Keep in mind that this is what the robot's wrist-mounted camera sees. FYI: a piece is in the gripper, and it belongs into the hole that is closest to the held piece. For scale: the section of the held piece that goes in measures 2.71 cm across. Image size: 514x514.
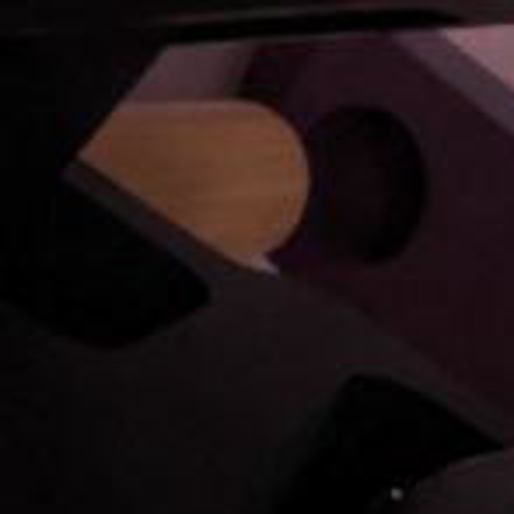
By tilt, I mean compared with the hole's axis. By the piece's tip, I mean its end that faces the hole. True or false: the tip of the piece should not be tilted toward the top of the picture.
True
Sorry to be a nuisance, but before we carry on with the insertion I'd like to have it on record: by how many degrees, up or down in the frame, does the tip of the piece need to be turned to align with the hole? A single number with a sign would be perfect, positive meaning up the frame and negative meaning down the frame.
-3°
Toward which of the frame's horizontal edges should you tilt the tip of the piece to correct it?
Toward the bottom edge
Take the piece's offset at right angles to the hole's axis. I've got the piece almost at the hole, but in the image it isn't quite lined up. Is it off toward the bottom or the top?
top
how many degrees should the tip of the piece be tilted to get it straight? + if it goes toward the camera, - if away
+12°
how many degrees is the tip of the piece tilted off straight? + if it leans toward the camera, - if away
-12°
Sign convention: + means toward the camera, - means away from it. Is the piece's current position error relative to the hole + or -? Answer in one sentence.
The error is -.
